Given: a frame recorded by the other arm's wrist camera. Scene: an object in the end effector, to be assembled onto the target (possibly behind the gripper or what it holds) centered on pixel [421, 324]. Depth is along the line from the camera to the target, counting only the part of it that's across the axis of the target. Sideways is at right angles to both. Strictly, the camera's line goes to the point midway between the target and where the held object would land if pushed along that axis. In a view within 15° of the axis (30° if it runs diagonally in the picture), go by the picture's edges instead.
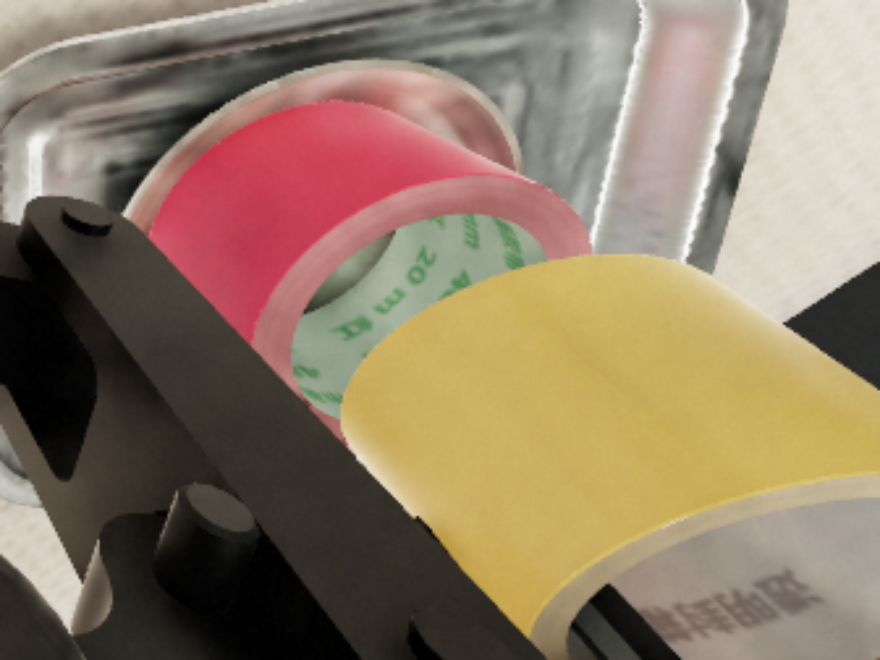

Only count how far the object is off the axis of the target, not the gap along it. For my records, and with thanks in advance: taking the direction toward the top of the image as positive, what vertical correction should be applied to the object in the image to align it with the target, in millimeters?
-4 mm

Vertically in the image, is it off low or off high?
High

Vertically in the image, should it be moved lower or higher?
Lower

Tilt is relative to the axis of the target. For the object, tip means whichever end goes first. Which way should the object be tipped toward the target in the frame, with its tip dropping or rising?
dropping

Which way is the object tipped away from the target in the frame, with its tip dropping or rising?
rising

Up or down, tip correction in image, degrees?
Down 10°
